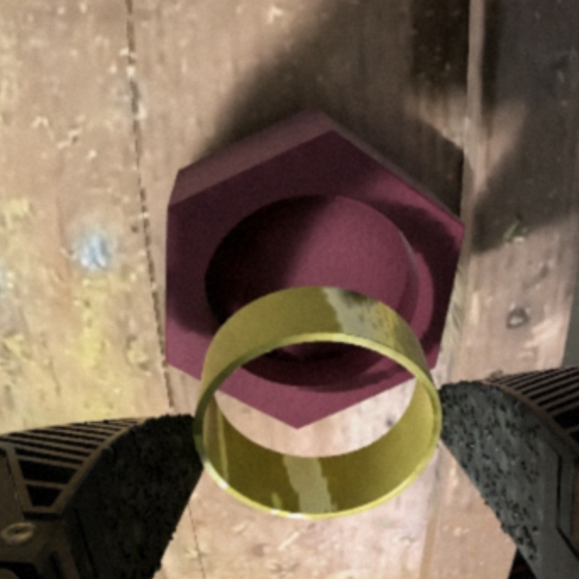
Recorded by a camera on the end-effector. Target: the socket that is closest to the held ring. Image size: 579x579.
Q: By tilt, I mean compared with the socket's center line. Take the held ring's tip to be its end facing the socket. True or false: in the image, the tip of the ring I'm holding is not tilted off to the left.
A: True
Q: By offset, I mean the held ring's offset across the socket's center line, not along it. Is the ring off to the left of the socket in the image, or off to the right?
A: It's off to the left.
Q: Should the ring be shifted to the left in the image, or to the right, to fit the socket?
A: It should be shifted to the right.
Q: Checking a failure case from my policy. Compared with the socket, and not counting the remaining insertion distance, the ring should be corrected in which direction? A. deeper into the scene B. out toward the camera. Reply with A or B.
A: B
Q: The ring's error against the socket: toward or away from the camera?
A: Away
